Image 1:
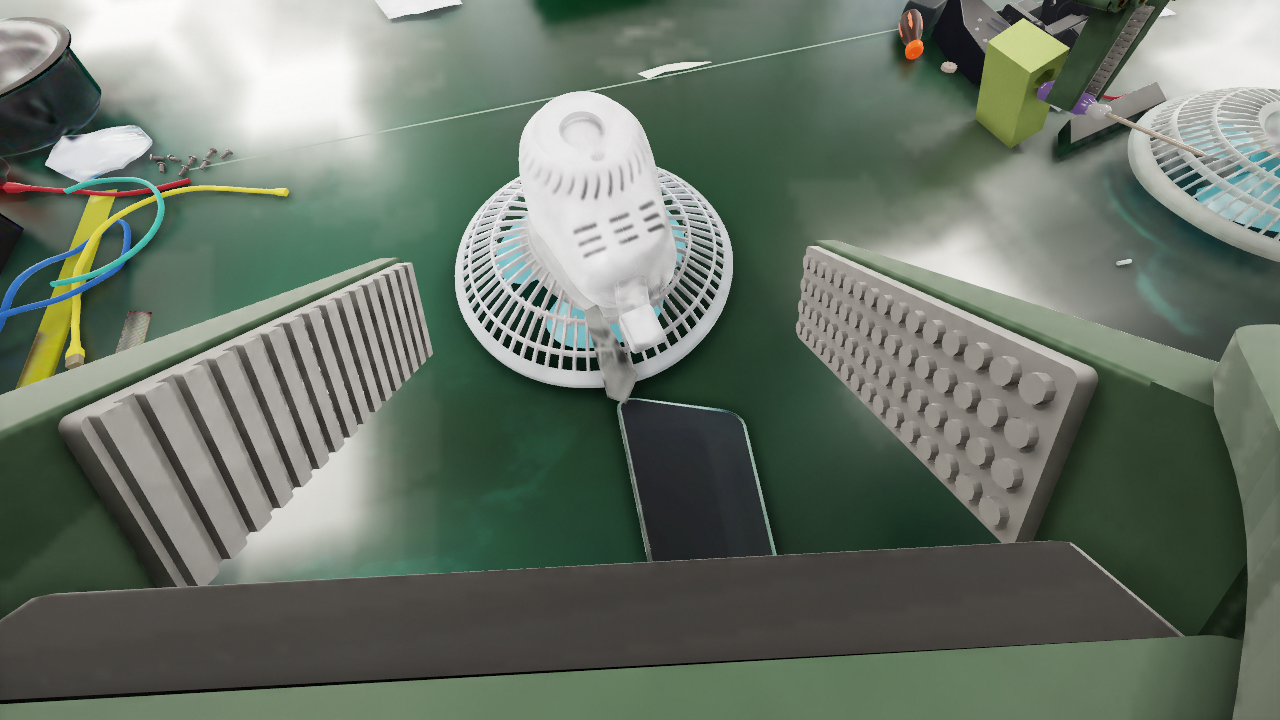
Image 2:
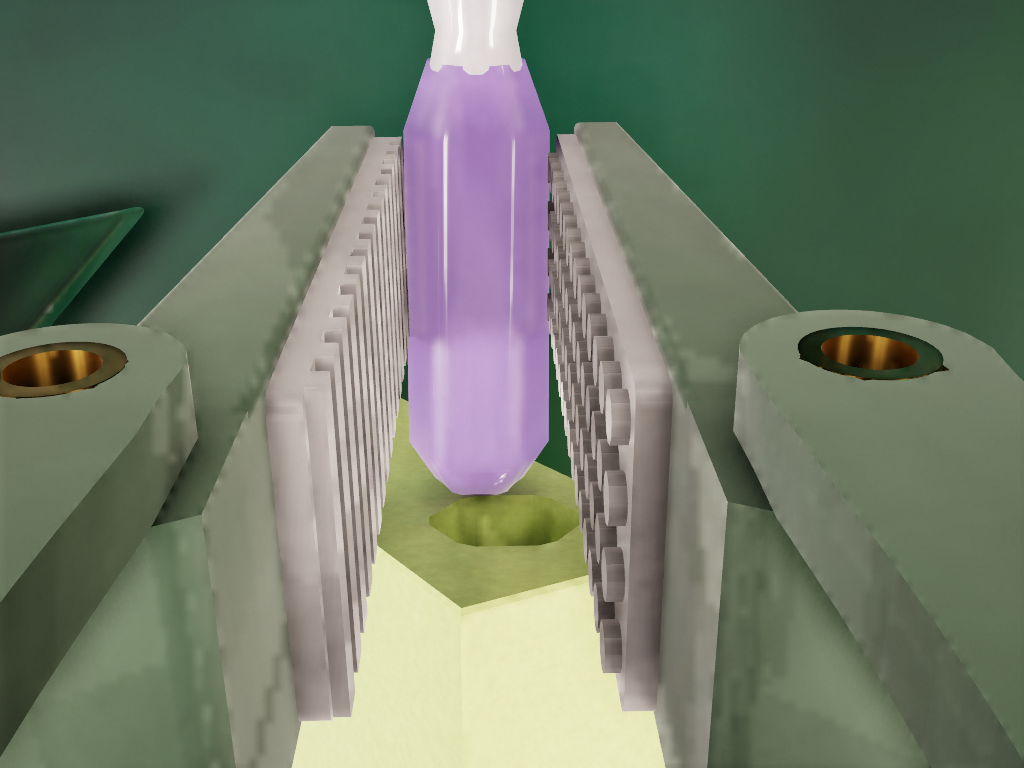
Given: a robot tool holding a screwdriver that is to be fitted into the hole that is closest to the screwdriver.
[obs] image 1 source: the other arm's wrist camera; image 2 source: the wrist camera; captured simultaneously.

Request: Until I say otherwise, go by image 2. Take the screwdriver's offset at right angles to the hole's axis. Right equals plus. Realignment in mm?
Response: 3.0 mm

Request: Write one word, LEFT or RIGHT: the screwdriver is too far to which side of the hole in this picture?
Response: LEFT

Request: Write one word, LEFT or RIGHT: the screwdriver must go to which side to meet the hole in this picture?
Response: RIGHT

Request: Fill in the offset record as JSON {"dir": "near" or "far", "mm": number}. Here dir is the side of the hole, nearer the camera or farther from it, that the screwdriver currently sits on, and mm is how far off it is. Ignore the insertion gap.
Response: {"dir": "far", "mm": 7.5}

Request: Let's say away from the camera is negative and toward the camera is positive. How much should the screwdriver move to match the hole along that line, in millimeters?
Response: +7.5 mm

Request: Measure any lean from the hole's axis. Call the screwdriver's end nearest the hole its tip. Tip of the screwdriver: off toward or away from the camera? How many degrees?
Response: Away, 10°
